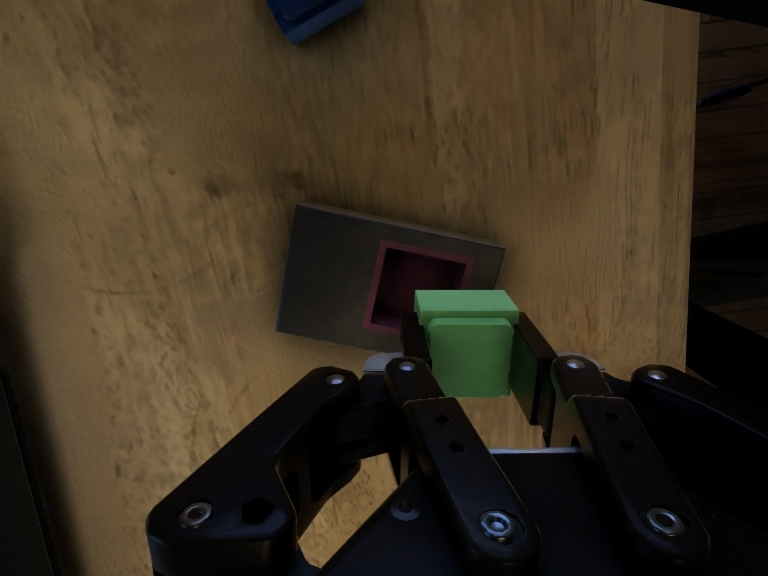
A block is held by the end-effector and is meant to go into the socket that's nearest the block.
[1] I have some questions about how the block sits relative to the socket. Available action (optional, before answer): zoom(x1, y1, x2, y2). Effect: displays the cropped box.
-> zoom(310, 140, 590, 420)
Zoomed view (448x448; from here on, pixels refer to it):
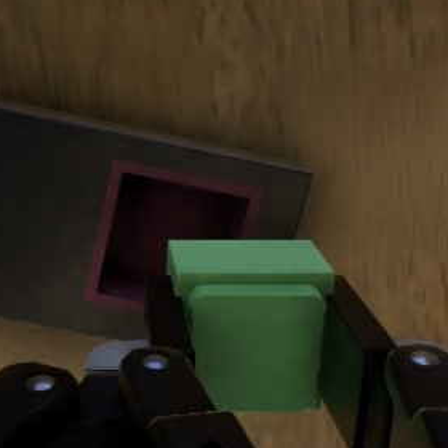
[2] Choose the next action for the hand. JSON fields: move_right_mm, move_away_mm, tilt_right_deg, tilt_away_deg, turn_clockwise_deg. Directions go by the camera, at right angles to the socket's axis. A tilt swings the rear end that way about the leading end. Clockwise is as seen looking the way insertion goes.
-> {"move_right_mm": -9.9, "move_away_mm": -10.9, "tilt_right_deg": 0, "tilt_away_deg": -4, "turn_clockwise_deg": 11}
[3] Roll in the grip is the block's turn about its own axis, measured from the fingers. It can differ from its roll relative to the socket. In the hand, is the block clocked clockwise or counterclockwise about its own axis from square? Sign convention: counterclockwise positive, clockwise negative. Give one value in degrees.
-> -1
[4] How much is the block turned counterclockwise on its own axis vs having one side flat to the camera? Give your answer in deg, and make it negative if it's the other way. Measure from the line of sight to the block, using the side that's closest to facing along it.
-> -23
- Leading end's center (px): (235, 304)
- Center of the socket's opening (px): (172, 246)
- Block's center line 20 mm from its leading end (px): (251, 345)
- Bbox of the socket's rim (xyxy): [96, 171, 250, 317]
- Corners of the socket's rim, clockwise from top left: (122, 171), (250, 198), (219, 317), (96, 293)
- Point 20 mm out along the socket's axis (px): (177, 271)
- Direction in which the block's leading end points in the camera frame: [-0.03, -0.33, 0.94]
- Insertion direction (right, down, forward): [0.00, -0.27, 0.96]
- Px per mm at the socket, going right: 4.0
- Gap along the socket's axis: 23.0 mm
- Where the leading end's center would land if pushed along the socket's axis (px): (222, 273)
